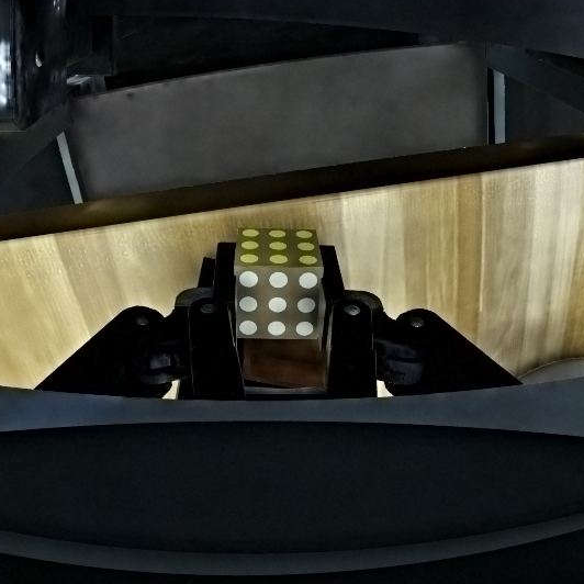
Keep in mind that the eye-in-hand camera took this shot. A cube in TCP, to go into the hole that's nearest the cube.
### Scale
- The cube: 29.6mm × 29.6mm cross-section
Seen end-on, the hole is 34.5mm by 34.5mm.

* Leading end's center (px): [275, 316]
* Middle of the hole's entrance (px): [295, 353]
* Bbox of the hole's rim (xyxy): [250, 318, 344, 391]
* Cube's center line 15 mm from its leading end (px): [276, 282]
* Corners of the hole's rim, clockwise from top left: [251, 318], [333, 334], [344, 391], [250, 375]
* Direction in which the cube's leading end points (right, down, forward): [-0.06, 0.93, 0.37]

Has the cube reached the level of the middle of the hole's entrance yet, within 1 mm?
No
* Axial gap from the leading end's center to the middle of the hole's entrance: 10.5 mm
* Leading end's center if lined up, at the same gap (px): [303, 332]
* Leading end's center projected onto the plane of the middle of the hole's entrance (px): [268, 337]

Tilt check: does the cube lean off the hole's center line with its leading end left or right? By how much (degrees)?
12.7 deg right

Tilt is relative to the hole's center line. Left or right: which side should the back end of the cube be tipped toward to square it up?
Right

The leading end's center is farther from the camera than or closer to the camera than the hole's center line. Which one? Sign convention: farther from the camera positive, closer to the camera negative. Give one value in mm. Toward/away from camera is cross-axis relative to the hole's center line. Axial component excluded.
4.0

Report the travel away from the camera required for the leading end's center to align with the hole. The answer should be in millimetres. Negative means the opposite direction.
-4.0

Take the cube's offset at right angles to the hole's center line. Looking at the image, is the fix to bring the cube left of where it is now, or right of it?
The fix is to bring it right.

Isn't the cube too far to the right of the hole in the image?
No
